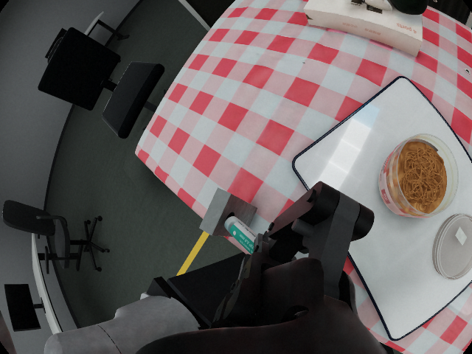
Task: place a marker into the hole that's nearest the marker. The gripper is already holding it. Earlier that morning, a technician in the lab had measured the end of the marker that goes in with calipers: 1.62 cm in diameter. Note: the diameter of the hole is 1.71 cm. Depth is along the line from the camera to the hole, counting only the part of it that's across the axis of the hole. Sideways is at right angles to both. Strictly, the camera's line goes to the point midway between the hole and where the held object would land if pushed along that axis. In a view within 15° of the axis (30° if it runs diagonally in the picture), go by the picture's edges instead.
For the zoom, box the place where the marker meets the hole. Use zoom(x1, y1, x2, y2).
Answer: zoom(190, 180, 290, 280)
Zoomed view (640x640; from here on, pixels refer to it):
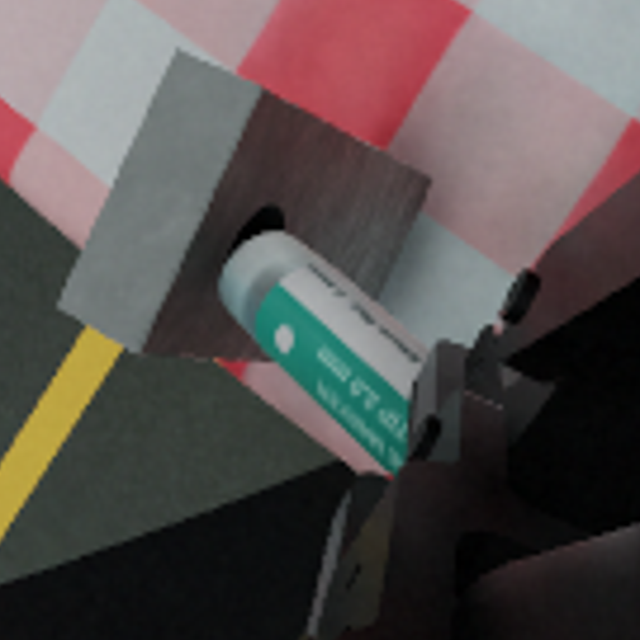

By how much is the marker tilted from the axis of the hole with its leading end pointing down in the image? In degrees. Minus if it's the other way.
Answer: -11.9

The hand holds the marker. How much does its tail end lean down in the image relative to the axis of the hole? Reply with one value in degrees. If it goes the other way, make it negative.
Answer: 11.9

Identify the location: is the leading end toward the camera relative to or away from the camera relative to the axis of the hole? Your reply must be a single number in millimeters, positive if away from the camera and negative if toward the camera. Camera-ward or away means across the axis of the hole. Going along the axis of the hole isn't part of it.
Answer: -7.7

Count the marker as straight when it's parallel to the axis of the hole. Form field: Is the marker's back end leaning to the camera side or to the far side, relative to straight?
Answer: The back end leans 18.8° to the camera side.
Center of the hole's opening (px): [254, 251]
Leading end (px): [257, 269]
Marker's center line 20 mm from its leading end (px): [331, 338]
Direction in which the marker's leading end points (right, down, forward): [-0.56, -0.35, 0.75]
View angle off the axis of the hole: 64.9°
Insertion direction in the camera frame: [-0.82, -0.32, 0.48]
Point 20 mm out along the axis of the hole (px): [357, 303]
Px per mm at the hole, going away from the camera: 2.6
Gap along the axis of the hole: 5.6 mm
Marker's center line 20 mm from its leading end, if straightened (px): [365, 324]
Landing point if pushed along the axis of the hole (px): [229, 255]
